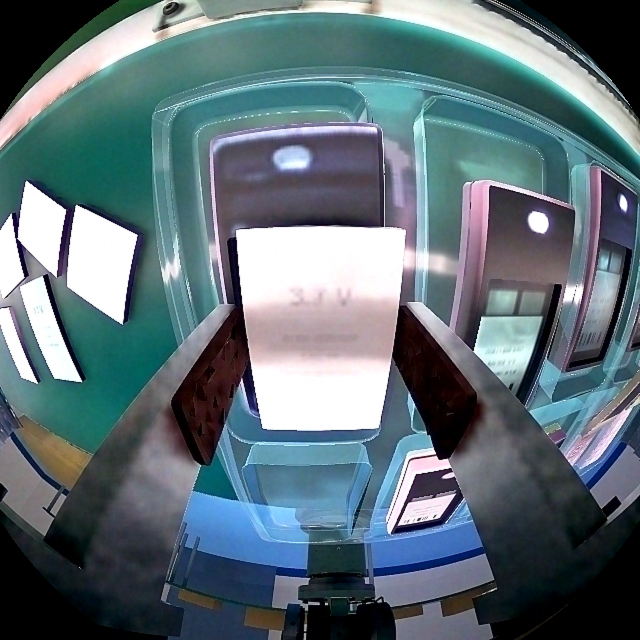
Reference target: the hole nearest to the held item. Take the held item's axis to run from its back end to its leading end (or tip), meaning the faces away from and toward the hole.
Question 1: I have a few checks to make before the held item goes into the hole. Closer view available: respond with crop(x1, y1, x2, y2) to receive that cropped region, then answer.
crop(220, 140, 560, 480)
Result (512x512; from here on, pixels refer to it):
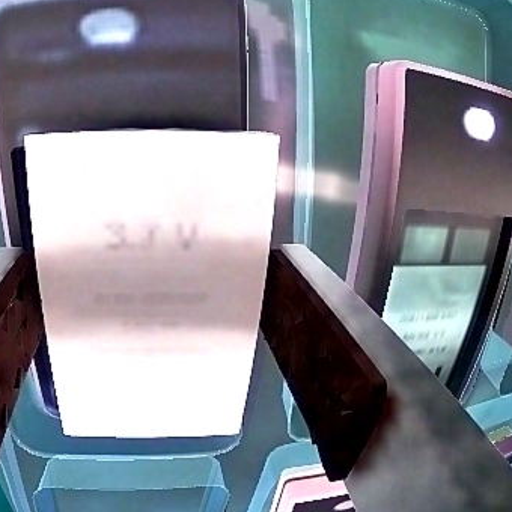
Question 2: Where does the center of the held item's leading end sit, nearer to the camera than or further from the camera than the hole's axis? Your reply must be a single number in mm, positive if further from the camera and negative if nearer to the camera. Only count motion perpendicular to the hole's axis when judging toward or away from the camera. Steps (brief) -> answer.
Leading end at [151, 304], hole at [124, 298]
Gap along the axis ≈ 8.7 mm
Pushed straight in, it lands at [152, 285]
Its miss has a component of 16.1 px nearer to the camera
Scale that way ≈ 4.1 px/mm
Offset = 16.1 / 4.1 = 3.9 mm
=> -3.9
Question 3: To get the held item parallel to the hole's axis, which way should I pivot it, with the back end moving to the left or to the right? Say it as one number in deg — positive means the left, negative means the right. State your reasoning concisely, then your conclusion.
Leading end at [151, 304]
10 mm back along its center line: [152, 332]
If it were straight, that would be at [150, 331]
The difference has a component of 2.1 px to the right
At about 5.76 px/mm, that's 2.1 / 5.76 = 0.4 mm
Its back end leans asin(0.4 / 10) = 2° that way, so its leading end points to the left
=> +2
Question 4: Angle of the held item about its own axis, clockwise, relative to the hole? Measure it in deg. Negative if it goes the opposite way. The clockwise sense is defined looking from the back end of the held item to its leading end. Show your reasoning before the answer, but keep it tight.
Across its leading end, its midline runs from [47, 304] to [255, 303]
Matched to the hole, that would run from [48, 307] to [255, 300]
So it's rolled about 2° clockwise
=> +2
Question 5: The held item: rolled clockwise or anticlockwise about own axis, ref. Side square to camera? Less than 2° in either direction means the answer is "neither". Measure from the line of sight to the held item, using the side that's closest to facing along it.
neither
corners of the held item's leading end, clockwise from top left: [31, 132], [271, 132], [235, 420], [67, 422]
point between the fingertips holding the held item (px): [152, 290]
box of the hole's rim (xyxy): [8, 134, 228, 411]
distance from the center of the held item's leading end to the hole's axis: 7.0 mm
